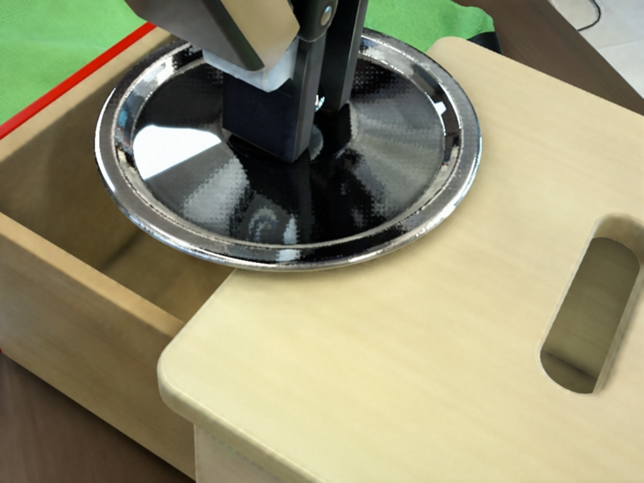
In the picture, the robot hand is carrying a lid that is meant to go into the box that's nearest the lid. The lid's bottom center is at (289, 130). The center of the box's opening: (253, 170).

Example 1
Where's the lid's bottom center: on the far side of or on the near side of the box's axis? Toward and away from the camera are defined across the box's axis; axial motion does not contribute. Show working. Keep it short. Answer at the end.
Bottom at (289, 130), box at (253, 170)
Gap along the axis ≈ 18.6 mm
Pushed straight in, it lands at (283, 179)
Its miss has a component of 5.3 px to the near side
Scale that way ≈ 2.58 px/mm
Offset = 5.3 / 2.58 = 2.1 mm
Answer: Near side
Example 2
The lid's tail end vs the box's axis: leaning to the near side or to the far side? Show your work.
Bottom at (289, 130)
10 mm back along its center line: (288, 99)
If it were straight, that would be at (292, 101)
The difference has a component of 1.4 px to the far side
At about 2.63 px/mm, that's 1.4 / 2.63 = 0.5 mm
Its tail end leans asin(0.5 / 10) = 3° that way, so its bottom points to the near side
Answer: Far side
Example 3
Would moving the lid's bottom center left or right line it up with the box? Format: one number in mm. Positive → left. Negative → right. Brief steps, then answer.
Bottom at (289, 130), box at (253, 170)
Gap along the axis ≈ 18.6 mm
Pushed straight in, it lands at (283, 179)
Its miss has a component of 30.4 px right
Scale that way ≈ 3.56 px/mm
Offset = 30.4 / 3.56 = 8.5 mm
Answer: 8.5
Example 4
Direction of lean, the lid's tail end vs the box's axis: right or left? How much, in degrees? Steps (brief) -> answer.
Bottom at (289, 130)
10 mm back along its center line: (288, 99)
If it were straight, that would be at (292, 101)
The difference has a component of 4.0 px left
At about 3.99 px/mm, that's 4.0 / 3.99 = 1.0 mm
Its tail end leans asin(1.0 / 10) = 6° that way, so its bottom points right
Answer: Left, 6 degrees
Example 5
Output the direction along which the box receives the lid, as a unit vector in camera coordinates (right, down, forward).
[-0.12, 0.62, 0.78]
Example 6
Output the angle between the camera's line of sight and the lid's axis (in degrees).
50 degrees
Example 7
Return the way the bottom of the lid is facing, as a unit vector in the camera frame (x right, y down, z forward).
[-0.02, 0.67, 0.75]
